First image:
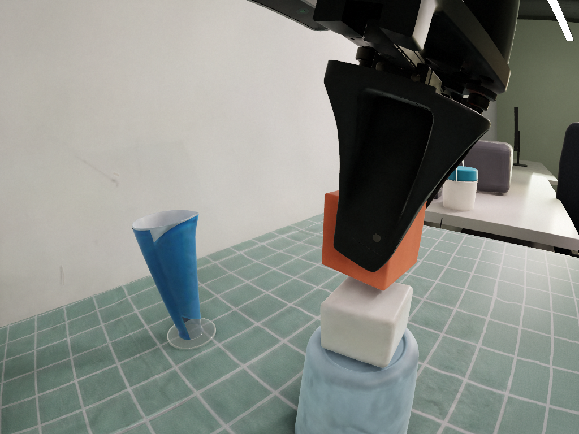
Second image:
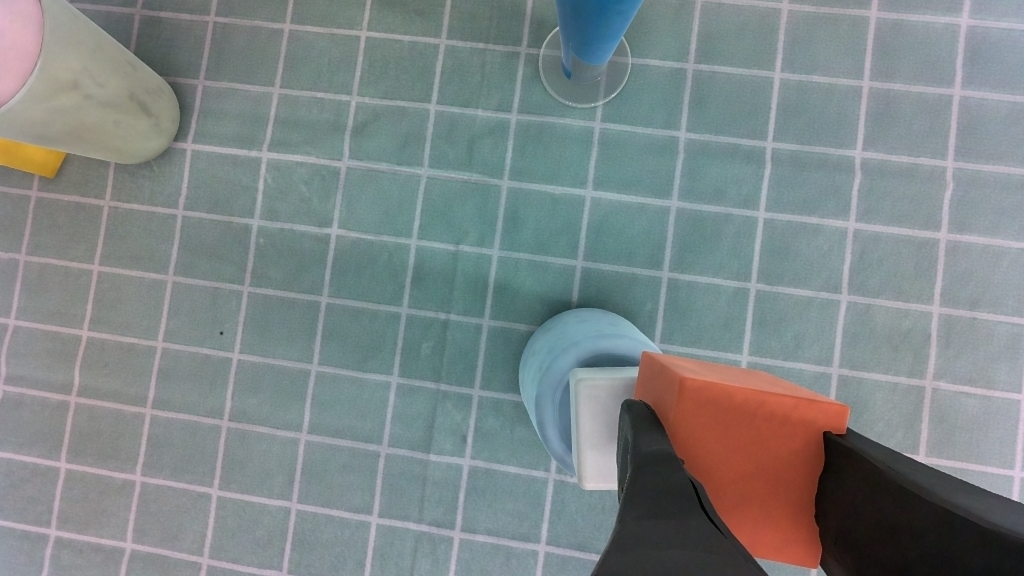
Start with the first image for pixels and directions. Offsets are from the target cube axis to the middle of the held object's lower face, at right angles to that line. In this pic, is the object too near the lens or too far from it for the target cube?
Too far
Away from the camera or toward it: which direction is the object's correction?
Toward the camera.
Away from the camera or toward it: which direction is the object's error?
Away from the camera.
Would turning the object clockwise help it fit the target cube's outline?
No.
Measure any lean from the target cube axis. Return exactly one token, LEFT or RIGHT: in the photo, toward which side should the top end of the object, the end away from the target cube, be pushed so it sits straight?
LEFT
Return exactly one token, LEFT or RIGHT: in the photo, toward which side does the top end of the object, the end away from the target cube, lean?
RIGHT
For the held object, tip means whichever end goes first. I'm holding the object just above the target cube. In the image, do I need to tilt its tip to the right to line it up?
Yes
